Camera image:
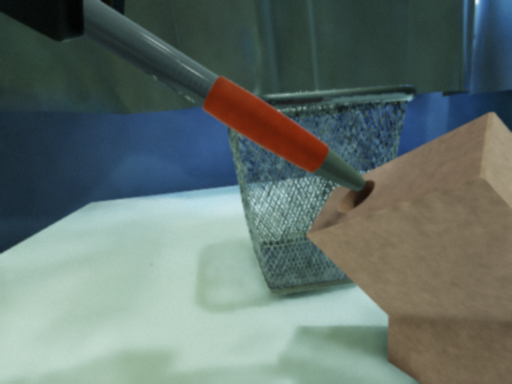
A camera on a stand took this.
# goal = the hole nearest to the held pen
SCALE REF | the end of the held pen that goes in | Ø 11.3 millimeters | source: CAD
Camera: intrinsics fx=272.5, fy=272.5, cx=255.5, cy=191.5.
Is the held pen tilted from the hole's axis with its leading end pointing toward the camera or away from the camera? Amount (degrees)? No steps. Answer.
away, 8 degrees
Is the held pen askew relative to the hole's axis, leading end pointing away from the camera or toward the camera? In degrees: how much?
away, 8 degrees
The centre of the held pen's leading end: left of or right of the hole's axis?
right
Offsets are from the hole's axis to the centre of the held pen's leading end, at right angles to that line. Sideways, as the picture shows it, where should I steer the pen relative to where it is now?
Further left
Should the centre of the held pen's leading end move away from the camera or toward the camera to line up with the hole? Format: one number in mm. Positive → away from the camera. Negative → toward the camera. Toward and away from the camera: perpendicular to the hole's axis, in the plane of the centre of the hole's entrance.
1.3
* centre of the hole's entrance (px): (355, 196)
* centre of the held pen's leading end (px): (361, 185)
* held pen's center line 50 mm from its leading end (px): (227, 102)
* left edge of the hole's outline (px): (338, 210)
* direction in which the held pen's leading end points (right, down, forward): [0.86, 0.48, 0.18]
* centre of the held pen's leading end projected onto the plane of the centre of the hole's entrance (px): (365, 189)
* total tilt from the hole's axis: 15 degrees
